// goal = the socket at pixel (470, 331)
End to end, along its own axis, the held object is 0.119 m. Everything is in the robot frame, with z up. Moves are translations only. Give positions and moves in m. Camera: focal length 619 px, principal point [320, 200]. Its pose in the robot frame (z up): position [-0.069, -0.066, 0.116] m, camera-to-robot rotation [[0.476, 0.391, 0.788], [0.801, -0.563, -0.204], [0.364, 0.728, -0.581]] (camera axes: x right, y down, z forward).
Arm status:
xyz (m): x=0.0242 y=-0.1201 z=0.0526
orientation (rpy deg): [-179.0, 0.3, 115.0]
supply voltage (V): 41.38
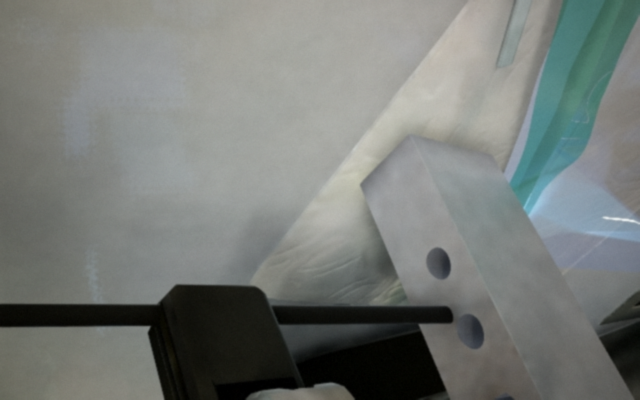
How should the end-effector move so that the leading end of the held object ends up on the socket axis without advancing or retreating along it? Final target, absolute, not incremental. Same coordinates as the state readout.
x=0.0227 y=-0.1171 z=0.0602
